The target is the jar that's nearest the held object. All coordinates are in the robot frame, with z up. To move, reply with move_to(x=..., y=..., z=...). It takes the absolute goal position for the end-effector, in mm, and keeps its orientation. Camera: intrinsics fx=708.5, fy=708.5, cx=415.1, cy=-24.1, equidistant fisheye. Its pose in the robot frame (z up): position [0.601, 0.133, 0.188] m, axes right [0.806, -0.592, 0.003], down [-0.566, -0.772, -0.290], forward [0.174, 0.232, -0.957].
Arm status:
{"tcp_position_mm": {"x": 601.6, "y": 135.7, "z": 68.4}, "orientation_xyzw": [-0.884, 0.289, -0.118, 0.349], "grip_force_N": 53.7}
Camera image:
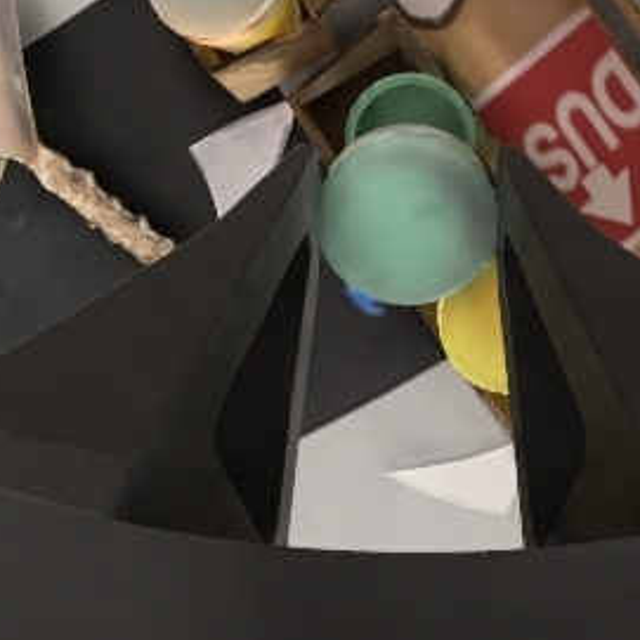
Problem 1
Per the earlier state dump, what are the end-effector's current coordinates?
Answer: {"x": 601.6, "y": 135.7, "z": 68.4}
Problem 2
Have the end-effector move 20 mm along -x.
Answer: move_to(x=581.6, y=135.7, z=68.4)
